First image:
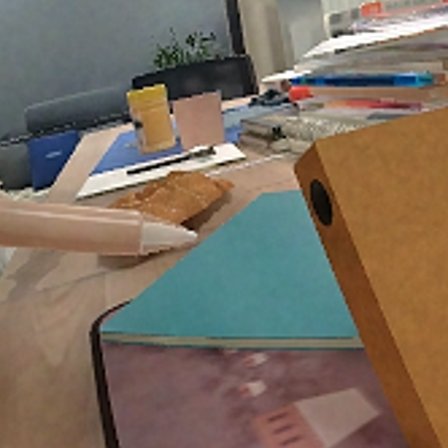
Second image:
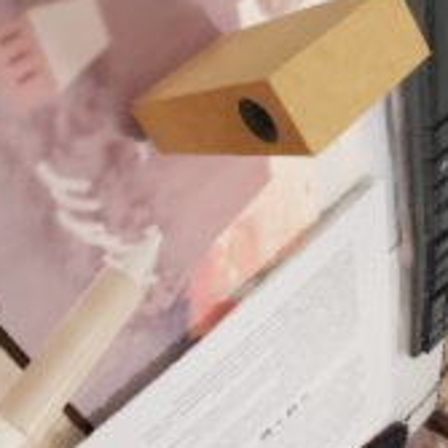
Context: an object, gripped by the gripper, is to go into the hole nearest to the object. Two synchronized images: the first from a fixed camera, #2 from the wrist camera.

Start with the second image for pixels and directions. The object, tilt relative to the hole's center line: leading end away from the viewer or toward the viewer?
away
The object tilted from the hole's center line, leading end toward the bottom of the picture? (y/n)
no
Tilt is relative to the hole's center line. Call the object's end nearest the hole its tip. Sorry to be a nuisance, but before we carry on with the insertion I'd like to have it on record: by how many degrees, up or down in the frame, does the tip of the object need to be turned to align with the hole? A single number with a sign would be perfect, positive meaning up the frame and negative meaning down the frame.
-10.7°
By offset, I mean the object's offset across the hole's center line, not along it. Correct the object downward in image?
No
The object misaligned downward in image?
Yes
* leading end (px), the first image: (196, 236)
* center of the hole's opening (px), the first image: (321, 203)
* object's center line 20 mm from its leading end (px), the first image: (112, 231)
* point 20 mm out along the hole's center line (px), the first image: (251, 225)
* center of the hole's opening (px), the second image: (257, 121)
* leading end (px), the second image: (159, 235)
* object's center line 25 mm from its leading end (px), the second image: (92, 323)
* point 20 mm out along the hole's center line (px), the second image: (195, 172)
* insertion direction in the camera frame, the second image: [0.74, -0.64, 0.22]
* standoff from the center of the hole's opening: 35.2 mm
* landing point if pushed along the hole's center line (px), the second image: (271, 139)
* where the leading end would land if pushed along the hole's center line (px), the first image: (326, 195)
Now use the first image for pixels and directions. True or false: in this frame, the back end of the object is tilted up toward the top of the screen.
True
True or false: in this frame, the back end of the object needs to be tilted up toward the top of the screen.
False
